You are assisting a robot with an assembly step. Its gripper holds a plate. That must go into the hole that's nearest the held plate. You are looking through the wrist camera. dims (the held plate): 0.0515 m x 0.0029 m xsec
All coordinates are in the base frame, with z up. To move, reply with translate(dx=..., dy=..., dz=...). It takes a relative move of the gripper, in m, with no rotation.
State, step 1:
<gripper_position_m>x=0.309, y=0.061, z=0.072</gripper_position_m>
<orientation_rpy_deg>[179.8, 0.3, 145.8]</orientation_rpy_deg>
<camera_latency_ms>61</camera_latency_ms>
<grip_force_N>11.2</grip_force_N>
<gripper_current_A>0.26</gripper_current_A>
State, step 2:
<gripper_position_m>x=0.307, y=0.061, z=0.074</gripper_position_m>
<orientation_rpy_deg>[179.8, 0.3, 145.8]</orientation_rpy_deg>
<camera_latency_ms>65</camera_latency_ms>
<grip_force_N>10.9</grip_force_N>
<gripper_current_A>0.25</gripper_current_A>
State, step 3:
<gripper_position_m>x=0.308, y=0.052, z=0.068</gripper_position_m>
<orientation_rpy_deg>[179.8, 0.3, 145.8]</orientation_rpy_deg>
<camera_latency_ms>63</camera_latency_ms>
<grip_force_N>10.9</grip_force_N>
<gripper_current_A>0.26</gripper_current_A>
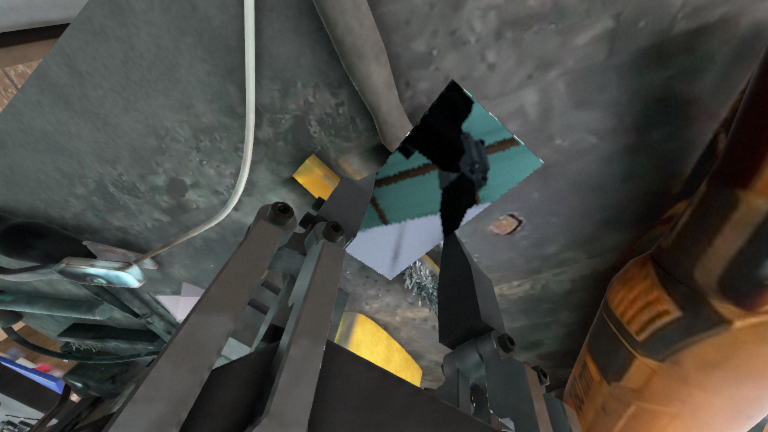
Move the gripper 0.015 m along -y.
translate(dx=0.000, dy=-0.015, dz=0.000)
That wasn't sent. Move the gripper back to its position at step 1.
translate(dx=0.001, dy=0.009, dz=0.004)
